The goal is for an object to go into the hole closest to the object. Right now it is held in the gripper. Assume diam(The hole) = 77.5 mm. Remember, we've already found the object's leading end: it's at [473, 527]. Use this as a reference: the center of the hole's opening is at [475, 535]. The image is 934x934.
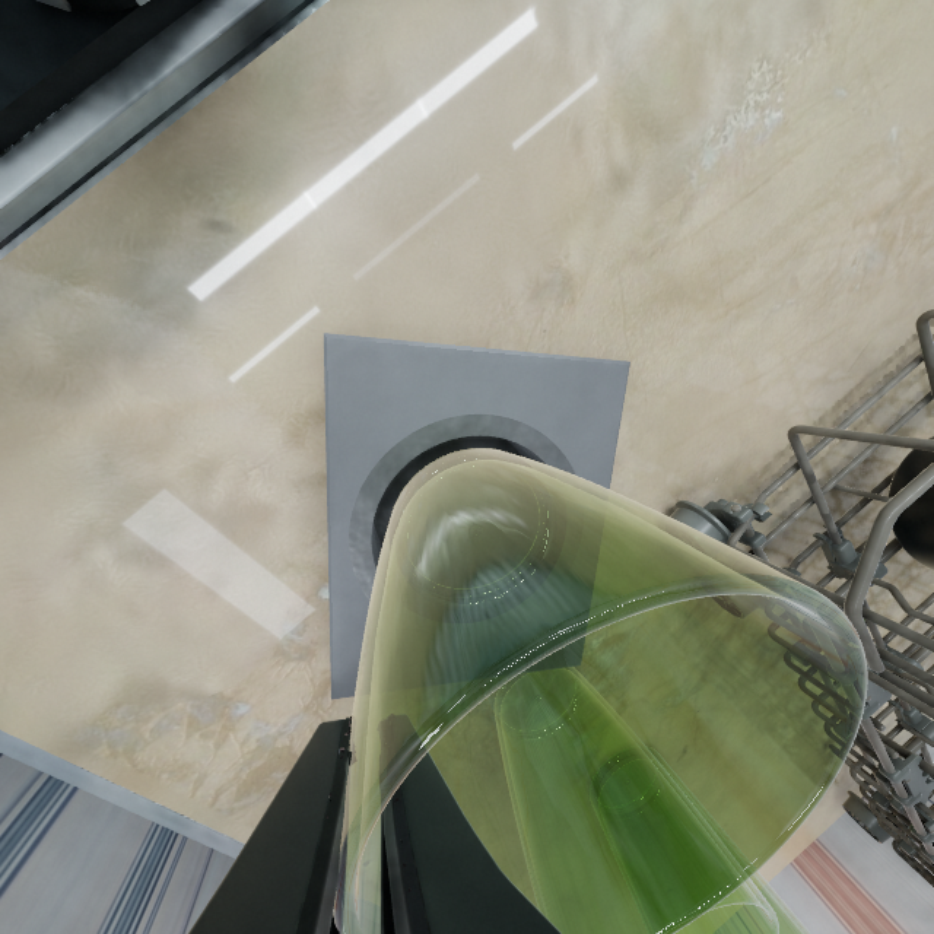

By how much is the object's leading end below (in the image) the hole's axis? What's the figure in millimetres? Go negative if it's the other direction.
-5.1

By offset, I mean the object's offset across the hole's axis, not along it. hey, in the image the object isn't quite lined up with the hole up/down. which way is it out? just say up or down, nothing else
up

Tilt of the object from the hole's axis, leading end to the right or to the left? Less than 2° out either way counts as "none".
none

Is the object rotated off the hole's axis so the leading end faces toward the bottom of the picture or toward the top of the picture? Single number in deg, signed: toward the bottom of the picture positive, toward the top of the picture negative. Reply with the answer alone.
-5

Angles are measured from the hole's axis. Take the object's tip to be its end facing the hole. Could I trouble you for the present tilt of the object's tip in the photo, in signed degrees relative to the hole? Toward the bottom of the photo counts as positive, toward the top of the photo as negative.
-5°
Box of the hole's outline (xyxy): [371, 435, 566, 623]
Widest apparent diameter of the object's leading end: 167 px
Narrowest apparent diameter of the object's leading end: 143 px
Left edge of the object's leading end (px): [388, 535]
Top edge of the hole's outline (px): [475, 435]
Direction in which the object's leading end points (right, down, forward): [-0.25, -0.31, 0.92]
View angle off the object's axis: 32°
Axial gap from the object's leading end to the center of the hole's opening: 3.5 mm
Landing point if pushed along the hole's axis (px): [470, 523]
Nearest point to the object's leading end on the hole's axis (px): [477, 539]
